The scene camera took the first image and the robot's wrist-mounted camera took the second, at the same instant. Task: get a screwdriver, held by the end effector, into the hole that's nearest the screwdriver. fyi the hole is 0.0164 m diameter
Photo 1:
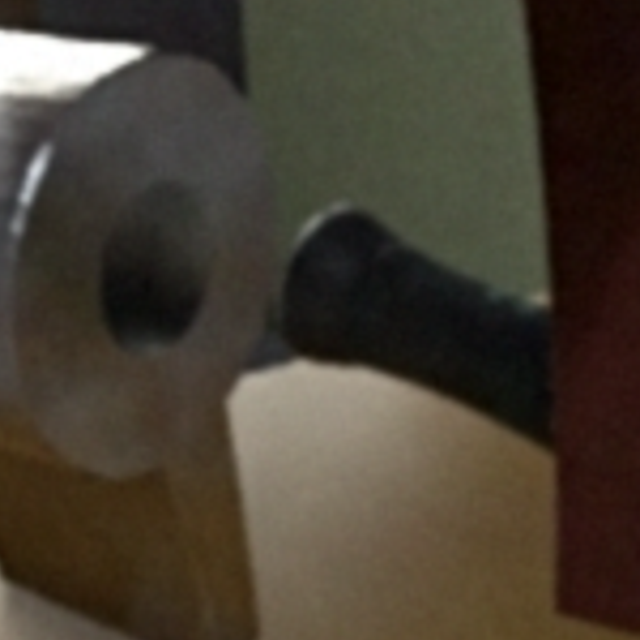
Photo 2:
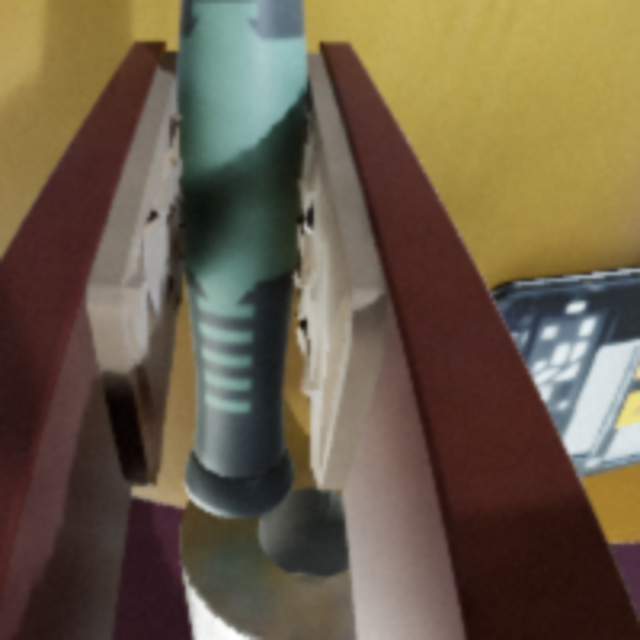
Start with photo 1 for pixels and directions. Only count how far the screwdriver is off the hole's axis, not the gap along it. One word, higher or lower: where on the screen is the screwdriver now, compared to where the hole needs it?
higher
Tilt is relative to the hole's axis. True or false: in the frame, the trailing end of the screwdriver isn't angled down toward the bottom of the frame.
False
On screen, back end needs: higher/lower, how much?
Higher, 8°
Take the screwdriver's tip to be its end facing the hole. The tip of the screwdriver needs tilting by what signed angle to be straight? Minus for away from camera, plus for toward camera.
-3°
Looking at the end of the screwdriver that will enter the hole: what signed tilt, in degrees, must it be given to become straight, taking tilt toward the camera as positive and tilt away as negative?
-3°
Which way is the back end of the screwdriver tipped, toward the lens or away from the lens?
Away from the lens
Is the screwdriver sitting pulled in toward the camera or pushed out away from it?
Pushed out away from the camera, 11 mm.
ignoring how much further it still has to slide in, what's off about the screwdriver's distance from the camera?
it's too far
